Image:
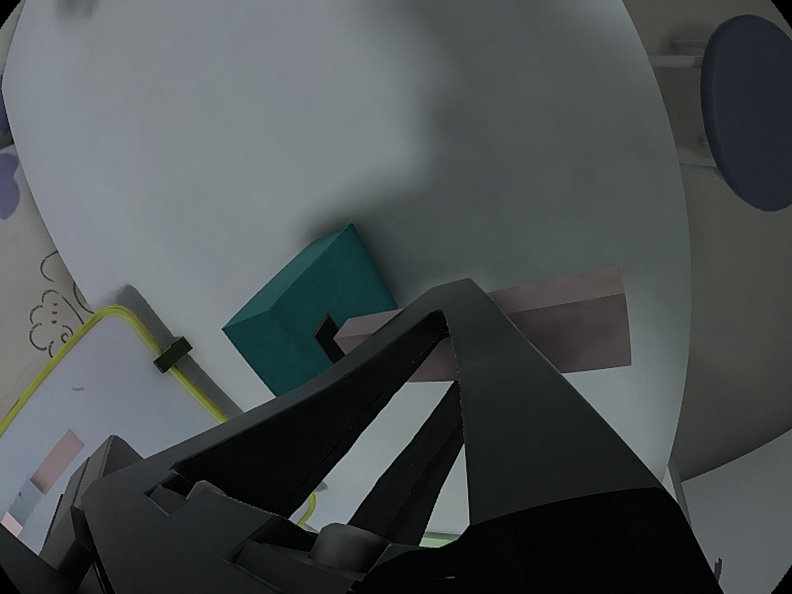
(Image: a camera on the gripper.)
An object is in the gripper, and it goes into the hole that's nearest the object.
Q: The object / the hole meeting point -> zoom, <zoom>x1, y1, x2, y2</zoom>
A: <zoom>250, 134, 710, 594</zoom>
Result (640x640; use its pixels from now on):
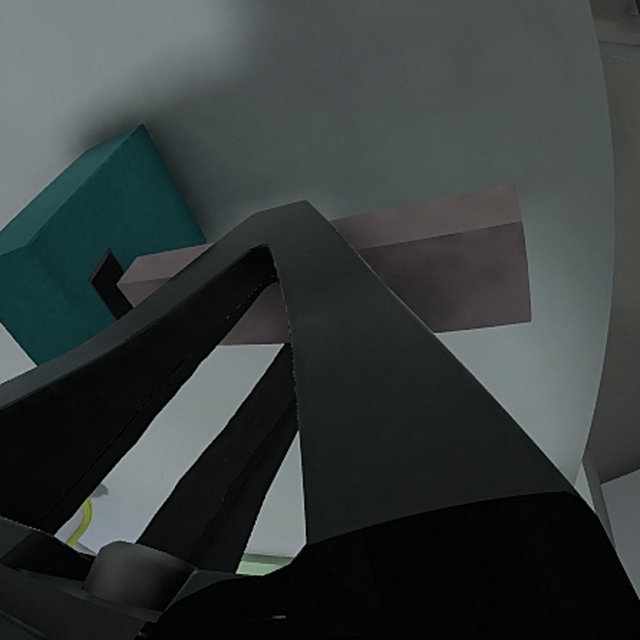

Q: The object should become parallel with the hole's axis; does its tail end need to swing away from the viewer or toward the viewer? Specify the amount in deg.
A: 13° away

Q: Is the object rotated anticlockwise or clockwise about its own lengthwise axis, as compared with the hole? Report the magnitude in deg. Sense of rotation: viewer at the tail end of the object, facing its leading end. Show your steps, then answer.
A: Across its leading end, its midline runs from (126, 270) to (173, 331)
Matched to the hole, that would run from (127, 269) to (172, 332)
So it's rolled about 2° anticlockwise
Answer: 2° anticlockwise

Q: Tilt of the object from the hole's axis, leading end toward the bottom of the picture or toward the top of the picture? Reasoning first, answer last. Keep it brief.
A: Leading end at (150, 302)
50 mm back along its center line: (368, 279)
If it were straight, that would be at (373, 244)
The difference has a component of 29.4 px toward the bottom of the picture
At about 5.7 px/mm, that's 29.4 / 5.7 = 5.2 mm
Its tail end leans asin(5.2 / 50) = 6° that way, so its leading end points toward the top of the picture
Answer: Up

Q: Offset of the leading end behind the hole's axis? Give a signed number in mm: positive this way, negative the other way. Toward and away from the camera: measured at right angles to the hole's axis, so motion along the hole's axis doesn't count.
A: -7.3

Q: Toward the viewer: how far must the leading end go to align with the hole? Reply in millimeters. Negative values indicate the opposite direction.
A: -7.3
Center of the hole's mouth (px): (125, 301)
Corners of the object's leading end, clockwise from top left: (136, 256), (181, 318), (164, 346), (115, 284)
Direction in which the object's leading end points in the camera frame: [-0.78, 0.17, 0.61]
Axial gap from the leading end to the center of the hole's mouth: 12.1 mm
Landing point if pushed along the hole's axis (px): (109, 311)
